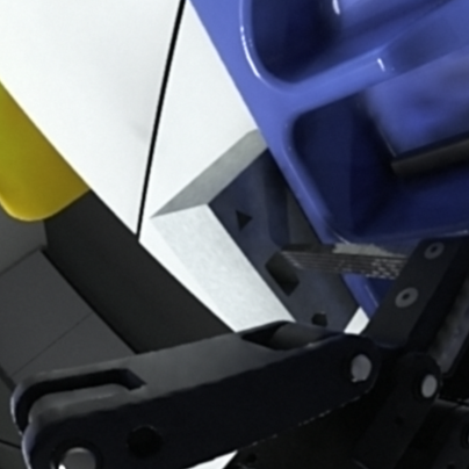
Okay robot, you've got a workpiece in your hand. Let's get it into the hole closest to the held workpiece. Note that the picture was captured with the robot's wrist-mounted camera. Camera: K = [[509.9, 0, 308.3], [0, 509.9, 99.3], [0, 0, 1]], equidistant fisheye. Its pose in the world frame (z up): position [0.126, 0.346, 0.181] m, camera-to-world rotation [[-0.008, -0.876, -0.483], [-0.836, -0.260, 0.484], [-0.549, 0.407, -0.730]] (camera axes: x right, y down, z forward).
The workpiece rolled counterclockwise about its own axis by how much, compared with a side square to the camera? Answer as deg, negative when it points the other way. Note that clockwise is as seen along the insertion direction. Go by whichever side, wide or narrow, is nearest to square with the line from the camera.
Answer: -34
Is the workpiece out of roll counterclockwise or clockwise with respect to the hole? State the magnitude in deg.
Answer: counterclockwise, 10°
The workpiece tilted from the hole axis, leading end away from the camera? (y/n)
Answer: yes
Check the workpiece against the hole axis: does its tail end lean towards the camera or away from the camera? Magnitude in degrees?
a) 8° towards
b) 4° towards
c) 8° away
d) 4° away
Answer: a
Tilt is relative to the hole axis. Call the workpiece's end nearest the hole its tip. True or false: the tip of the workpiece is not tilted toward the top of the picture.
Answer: False
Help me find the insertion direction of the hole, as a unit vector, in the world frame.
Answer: [-0.58, 0.82, 0.00]
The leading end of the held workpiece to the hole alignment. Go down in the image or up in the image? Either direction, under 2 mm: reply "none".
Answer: down
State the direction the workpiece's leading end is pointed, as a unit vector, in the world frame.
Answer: [-0.56, 0.81, -0.18]
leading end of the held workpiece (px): [290, 256]
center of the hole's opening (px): [282, 273]
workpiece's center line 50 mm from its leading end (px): [375, 261]
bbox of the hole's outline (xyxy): [264, 251, 299, 296]
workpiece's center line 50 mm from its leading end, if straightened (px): [389, 243]
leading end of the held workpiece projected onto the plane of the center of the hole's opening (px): [279, 257]
